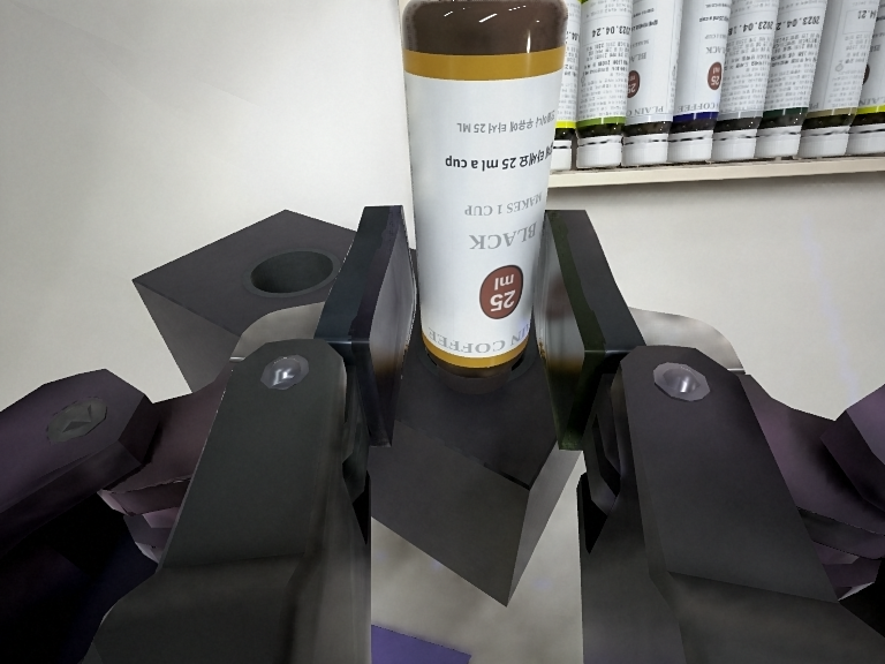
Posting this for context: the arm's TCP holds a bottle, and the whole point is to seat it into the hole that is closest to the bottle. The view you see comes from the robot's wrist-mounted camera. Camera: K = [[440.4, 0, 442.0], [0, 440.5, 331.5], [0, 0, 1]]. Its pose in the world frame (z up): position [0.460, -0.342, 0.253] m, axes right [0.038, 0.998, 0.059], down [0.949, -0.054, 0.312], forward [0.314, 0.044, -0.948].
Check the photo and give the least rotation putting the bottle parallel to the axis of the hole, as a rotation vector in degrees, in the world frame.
[0, -1, -1]
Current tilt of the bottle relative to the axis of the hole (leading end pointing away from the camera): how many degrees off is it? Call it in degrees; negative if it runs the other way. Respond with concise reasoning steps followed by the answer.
If it were straight, the bottle would be seen about 47° from end-on
It's seen about 46° from end-on
Its rear end leans 47 - 46 = 1° closer to the camera, so its leading end points farther from the camera
Answer: +1
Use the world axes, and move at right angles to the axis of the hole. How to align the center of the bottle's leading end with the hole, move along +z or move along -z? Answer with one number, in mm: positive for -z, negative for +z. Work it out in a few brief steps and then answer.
Move right ≈ 0.3 mm, along [0.05, 0.99, 0.14]
Move farther from the camera ≈ 11.9 mm, along [-0.35, 0.15, -0.92]
z: 0.3 × 0.14 + 11.9 × -0.92 = -10.9 mm
Answer: +10.9
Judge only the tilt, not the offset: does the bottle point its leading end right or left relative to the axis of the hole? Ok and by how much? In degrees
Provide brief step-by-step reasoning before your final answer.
Leading end at (473, 366)
50 mm back along its center line: (479, 156)
If it were straight, that would be at (482, 154)
The difference has a component of 2.8 px left
At about 5.85 px/mm, that's 2.8 / 5.85 = 0.5 mm
Its rear end leans asin(0.5 / 50) = 1° that way, so its leading end points right
Answer: 1° right
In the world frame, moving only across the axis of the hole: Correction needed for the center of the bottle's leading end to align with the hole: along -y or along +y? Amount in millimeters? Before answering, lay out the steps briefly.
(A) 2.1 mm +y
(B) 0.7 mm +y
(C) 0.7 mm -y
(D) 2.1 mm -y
Move right ≈ 0.3 mm, along [0.05, 0.99, 0.14]
Move farther from the camera ≈ 11.9 mm, along [-0.35, 0.15, -0.92]
y: 0.3 × 0.99 + 11.9 × 0.15 = 2.1 mm
Answer: A
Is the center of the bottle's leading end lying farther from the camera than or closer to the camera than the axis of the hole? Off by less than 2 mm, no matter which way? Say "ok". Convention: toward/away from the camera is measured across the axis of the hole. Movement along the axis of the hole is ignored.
closer
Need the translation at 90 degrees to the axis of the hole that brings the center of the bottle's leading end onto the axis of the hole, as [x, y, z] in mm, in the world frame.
[-4.1, 2.1, -11.0]
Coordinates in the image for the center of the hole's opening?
(476, 343)
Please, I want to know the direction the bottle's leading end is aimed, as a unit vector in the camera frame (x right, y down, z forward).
[0.03, 0.77, 0.64]
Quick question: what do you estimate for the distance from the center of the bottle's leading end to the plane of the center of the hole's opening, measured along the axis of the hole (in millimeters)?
2.7
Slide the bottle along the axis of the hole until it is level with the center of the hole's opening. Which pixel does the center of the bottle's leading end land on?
(473, 374)
